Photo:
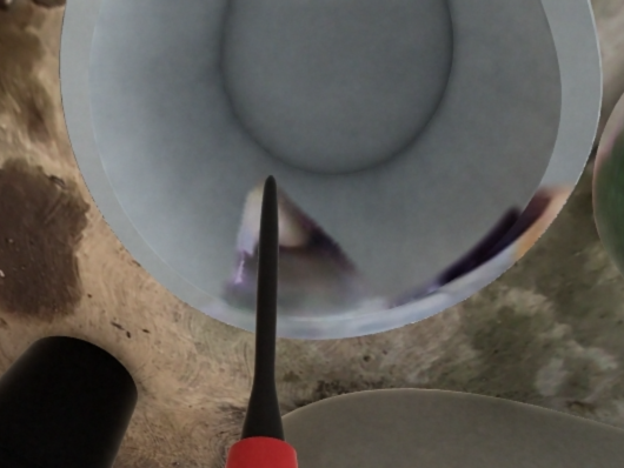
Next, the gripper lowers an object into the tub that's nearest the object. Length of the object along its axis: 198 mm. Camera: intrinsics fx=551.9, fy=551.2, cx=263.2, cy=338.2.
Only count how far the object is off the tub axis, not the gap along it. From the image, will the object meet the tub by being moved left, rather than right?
No
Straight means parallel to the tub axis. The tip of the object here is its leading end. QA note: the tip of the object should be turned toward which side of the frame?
Right
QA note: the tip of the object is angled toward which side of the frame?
Left
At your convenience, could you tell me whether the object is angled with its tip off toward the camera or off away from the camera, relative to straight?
Toward
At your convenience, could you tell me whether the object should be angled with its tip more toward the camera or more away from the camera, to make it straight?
Away
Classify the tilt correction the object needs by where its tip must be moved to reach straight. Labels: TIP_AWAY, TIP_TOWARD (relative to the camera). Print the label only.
TIP_AWAY
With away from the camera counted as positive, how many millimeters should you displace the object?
-13 mm
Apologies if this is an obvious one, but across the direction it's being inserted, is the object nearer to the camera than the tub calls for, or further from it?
further
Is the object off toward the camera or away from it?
away
